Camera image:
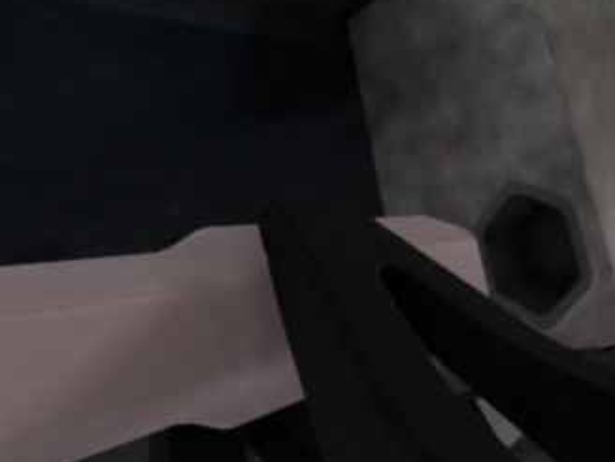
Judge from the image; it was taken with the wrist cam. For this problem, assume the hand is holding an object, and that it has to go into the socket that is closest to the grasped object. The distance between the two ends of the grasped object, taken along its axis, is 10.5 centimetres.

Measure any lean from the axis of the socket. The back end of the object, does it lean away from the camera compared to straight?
No
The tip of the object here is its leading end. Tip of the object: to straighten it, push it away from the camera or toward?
Toward
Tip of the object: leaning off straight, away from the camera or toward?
Away
